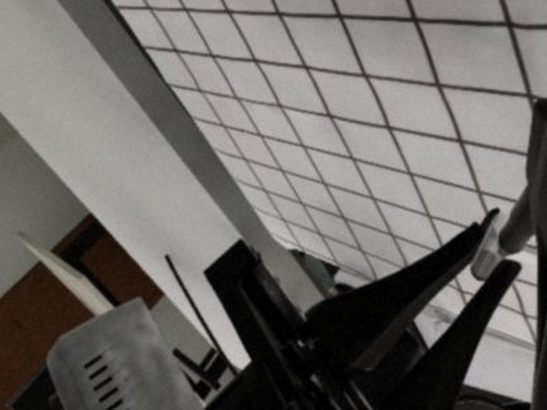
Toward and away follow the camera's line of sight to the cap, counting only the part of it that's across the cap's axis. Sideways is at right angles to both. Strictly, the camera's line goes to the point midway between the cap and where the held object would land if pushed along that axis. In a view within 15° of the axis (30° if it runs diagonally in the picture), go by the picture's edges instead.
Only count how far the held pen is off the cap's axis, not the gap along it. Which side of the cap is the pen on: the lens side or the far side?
the lens side

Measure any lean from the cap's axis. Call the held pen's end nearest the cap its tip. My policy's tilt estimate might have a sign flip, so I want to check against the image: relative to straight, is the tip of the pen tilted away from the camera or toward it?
The tip is tilted away from the camera.

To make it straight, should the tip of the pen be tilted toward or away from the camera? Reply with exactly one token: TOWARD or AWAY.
TOWARD

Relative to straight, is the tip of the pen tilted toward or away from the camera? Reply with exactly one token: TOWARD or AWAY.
AWAY
